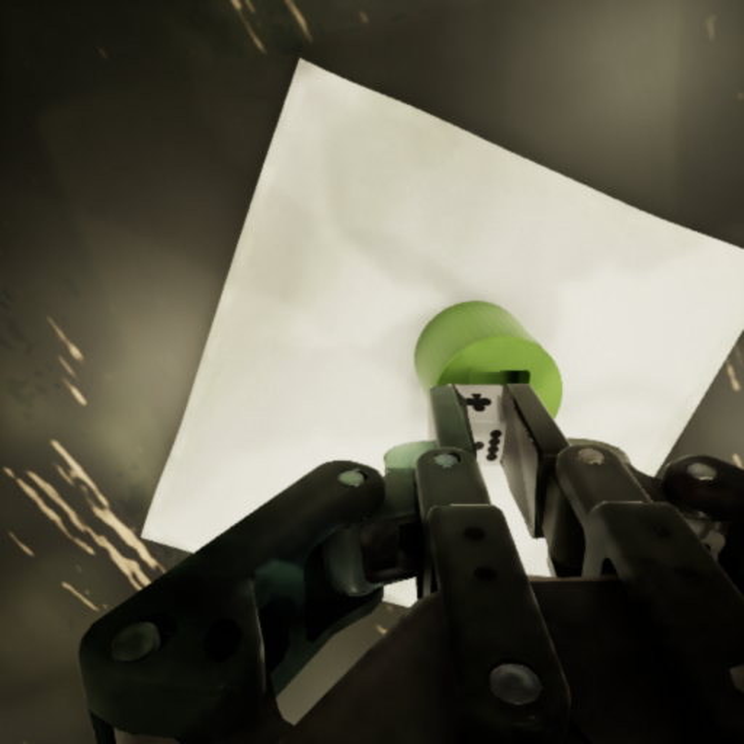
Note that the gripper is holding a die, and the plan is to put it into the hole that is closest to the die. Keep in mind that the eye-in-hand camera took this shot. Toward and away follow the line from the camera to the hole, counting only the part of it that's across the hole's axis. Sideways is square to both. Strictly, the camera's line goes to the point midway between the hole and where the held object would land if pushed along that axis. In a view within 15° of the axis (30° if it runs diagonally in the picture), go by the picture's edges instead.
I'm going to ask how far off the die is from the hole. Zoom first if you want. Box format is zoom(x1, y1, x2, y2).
zoom(370, 290, 580, 500)
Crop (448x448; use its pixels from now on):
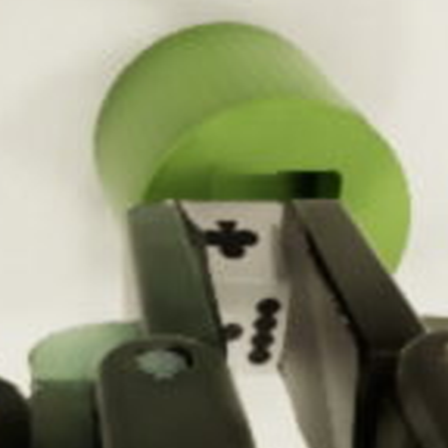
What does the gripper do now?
Swing the die's tail end 11° to the right and 11° nearer to the camera, pivoting on its leading end. Shift the die 7 mm to the right and 4 mm further from the camera. Then guide it straight in.
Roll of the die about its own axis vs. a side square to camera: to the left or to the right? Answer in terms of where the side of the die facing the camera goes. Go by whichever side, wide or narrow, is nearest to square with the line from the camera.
right
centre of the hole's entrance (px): [272, 234]
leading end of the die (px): [213, 245]
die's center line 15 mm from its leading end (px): [231, 328]
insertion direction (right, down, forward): [-0.09, -0.39, 0.92]
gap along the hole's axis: 3 mm
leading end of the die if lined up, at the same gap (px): [278, 243]
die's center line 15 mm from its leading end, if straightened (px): [242, 301]
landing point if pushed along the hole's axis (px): [208, 235]
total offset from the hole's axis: 9 mm
